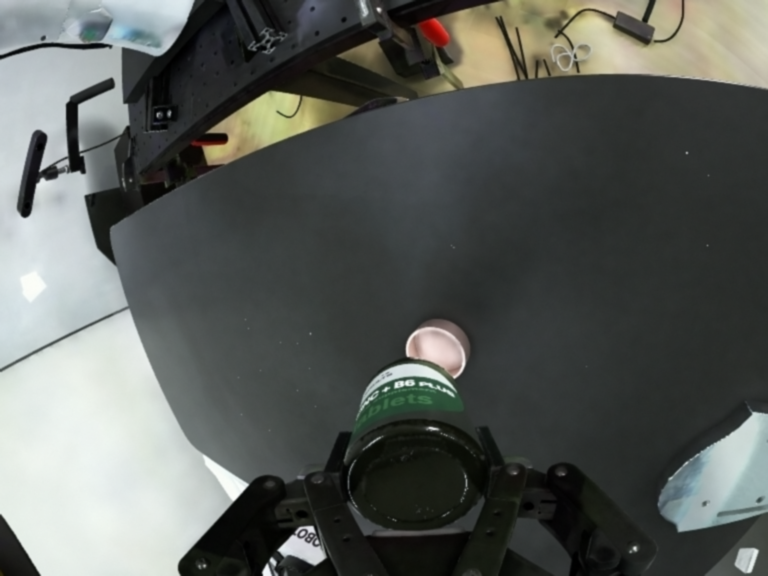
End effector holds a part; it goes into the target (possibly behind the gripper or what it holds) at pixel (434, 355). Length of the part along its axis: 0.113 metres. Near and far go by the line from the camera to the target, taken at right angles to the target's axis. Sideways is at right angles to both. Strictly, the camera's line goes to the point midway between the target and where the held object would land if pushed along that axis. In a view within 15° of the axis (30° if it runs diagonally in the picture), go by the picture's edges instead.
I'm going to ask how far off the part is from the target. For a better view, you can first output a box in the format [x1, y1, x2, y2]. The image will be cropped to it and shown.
[160, 230, 470, 540]
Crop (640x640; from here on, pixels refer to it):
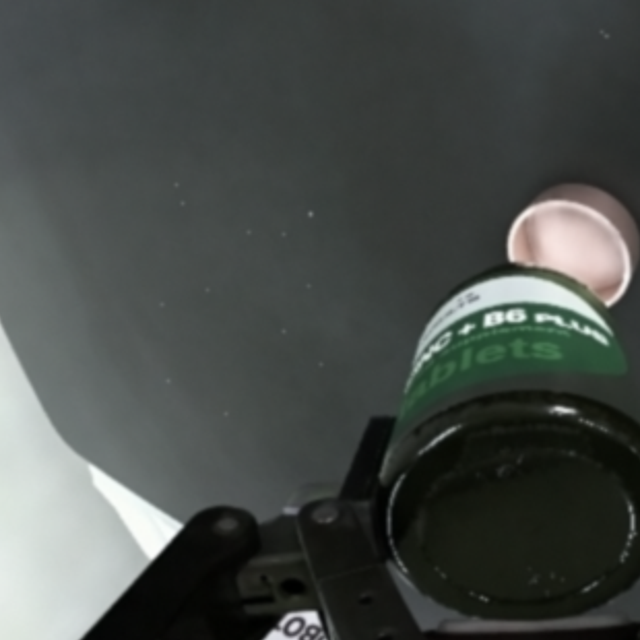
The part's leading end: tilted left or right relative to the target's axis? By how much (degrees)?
left, 14°
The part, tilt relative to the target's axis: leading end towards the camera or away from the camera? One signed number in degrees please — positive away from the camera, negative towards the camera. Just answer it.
+25
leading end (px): (519, 325)
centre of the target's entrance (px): (567, 259)
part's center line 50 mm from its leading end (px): (522, 392)
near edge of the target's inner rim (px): (596, 217)
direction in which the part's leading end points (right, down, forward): [0.06, -0.10, 0.99]
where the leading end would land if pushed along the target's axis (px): (566, 259)
